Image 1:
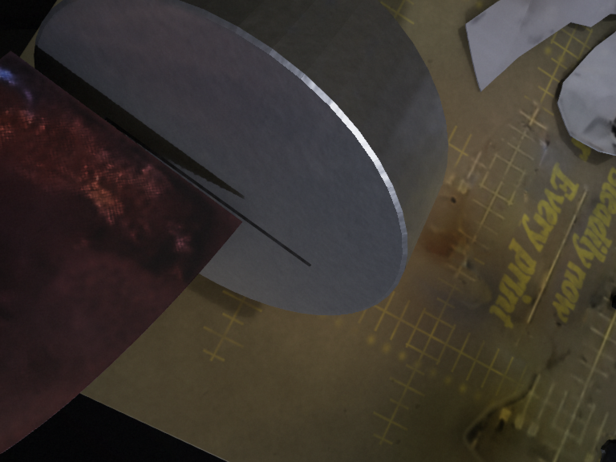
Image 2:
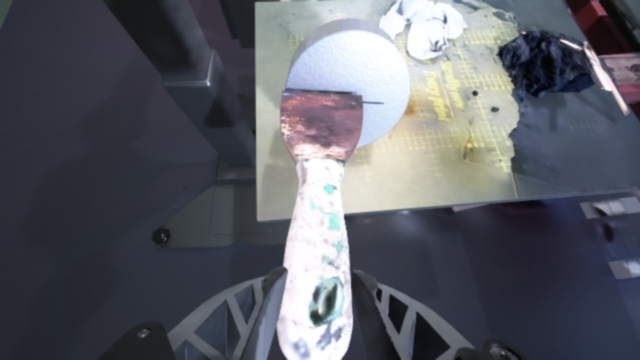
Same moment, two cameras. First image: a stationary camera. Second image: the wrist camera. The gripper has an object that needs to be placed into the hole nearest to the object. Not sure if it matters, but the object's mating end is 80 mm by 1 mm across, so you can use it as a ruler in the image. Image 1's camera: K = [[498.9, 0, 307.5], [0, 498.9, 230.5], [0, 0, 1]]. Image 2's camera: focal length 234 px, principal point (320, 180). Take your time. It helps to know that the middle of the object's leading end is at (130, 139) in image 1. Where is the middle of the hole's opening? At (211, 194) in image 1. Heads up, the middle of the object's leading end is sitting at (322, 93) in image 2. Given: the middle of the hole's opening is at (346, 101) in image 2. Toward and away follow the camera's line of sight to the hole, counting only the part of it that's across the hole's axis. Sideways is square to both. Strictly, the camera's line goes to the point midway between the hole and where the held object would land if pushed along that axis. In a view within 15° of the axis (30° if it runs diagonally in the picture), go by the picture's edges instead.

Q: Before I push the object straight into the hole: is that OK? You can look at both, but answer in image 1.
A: Not yet. Shift the object 28.3 mm to the right and 6.9 mm away from the viewer. Then slide it straight in.
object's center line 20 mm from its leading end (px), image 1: (83, 185)
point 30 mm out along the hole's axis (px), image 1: (155, 264)
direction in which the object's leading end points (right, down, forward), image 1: [0.45, -0.72, 0.52]
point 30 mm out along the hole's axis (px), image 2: (349, 117)
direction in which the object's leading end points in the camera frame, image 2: [0.02, -0.74, 0.67]
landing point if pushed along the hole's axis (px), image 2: (322, 89)
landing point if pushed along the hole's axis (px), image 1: (146, 124)

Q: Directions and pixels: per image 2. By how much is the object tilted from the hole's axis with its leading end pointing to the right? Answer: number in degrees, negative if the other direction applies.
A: 1
